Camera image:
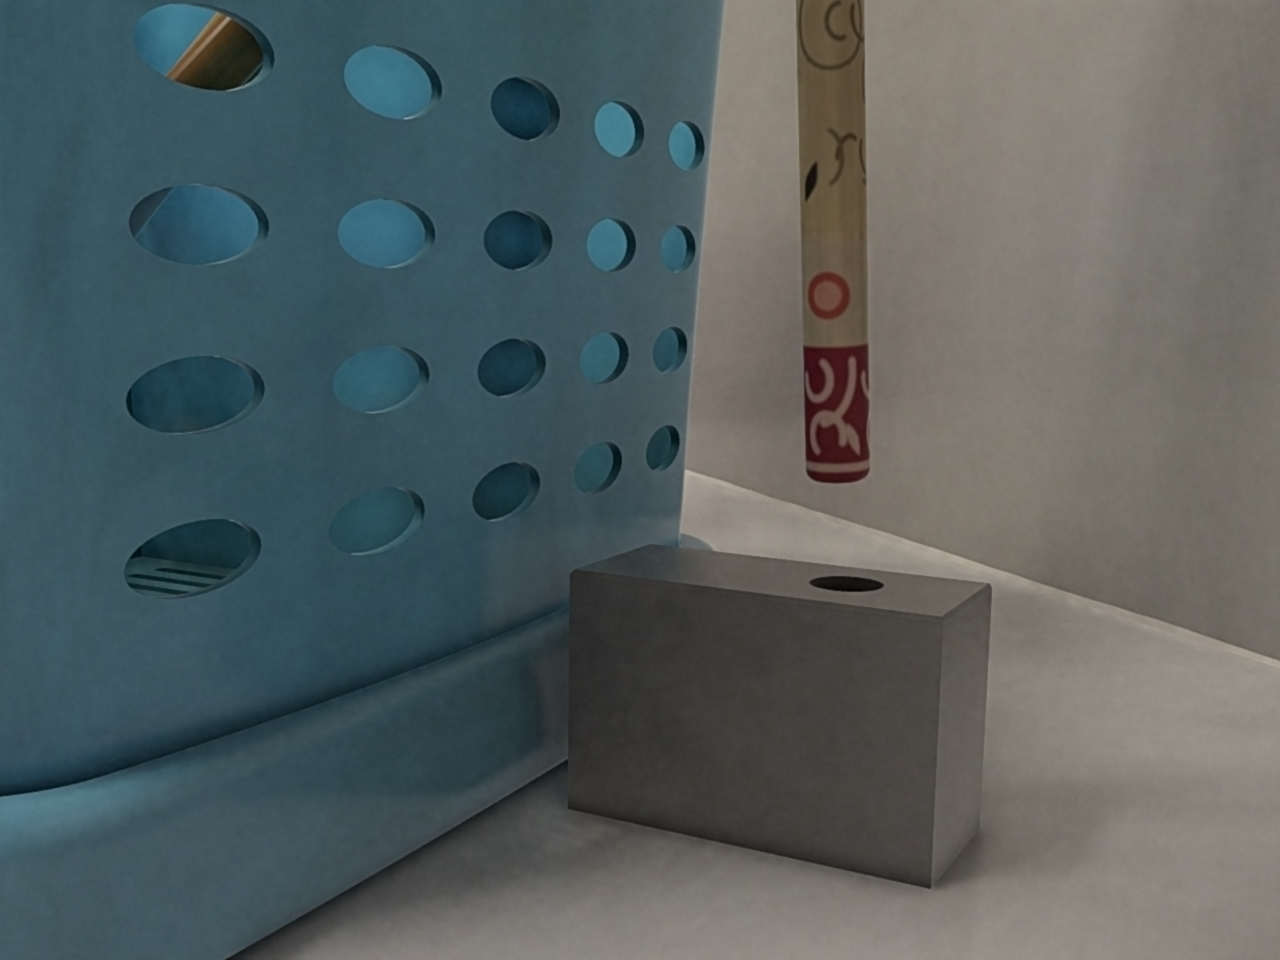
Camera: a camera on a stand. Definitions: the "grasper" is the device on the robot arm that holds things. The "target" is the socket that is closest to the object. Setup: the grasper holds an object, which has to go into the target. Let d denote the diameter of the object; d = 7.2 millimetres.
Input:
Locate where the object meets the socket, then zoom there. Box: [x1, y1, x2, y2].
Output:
[560, 250, 1040, 730]
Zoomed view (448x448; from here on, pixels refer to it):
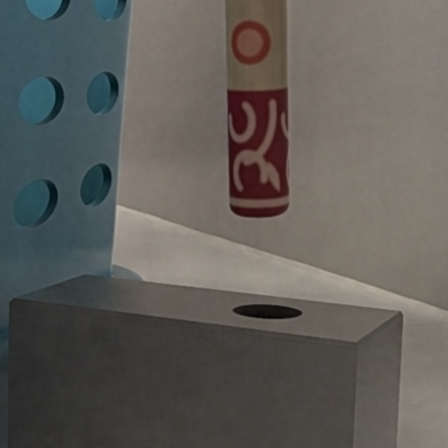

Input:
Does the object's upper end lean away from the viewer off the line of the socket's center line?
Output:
No

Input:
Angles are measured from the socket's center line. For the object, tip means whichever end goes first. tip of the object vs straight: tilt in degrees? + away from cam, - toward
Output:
+3°

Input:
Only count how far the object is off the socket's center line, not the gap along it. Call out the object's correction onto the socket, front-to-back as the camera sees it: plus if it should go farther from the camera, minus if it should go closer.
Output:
-1.0 mm

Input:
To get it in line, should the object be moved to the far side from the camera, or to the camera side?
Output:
To the camera side, 1.0 mm.

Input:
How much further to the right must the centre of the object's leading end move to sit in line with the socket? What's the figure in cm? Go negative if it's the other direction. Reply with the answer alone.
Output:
0.14

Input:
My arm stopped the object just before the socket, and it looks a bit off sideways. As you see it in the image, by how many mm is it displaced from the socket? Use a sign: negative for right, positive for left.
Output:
+1.4 mm

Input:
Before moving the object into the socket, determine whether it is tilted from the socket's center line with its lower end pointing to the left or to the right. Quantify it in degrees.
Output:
Right, 3°

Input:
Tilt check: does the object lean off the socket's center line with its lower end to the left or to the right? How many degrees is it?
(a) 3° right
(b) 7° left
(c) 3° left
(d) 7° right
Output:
a

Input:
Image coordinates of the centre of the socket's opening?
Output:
(267, 311)

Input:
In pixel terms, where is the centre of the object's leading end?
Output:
(259, 214)

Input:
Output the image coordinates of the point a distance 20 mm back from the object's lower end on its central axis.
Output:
(256, 50)

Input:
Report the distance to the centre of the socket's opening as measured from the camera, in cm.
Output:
16.6 cm

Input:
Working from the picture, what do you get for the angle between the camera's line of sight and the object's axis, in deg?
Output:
79°

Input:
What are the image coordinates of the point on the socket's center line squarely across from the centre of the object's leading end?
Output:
(270, 216)

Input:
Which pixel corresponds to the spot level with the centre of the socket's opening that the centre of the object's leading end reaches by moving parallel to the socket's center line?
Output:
(256, 309)
